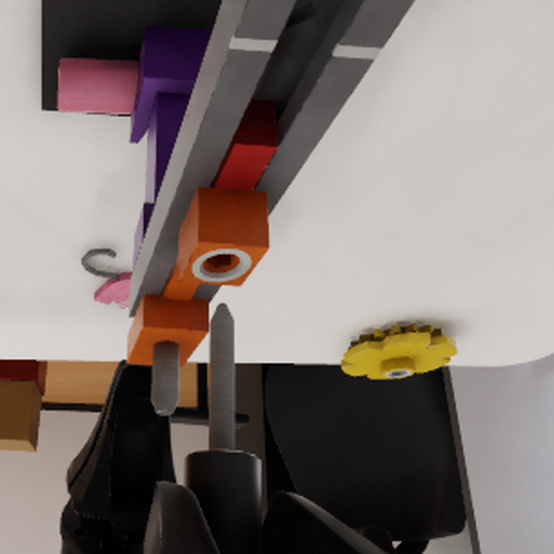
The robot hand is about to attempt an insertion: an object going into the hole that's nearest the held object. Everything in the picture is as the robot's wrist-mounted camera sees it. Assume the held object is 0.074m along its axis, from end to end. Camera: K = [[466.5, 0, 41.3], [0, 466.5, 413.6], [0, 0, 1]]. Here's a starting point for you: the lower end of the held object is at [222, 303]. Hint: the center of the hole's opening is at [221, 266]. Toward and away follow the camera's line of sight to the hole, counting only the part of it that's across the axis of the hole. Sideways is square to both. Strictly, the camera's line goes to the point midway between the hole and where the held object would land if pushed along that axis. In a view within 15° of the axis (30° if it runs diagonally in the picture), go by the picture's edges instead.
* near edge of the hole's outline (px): [220, 254]
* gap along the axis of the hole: 11.4 mm
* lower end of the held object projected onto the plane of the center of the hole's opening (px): [221, 266]
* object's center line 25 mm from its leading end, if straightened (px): [223, 393]

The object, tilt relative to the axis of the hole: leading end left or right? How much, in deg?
1.1° right

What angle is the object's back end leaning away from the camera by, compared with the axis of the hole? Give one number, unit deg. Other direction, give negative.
3.8

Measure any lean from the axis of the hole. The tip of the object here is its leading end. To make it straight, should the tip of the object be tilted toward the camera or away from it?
The tip should be tilted 3.8° away from the camera.
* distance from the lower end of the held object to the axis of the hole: 0.1 mm
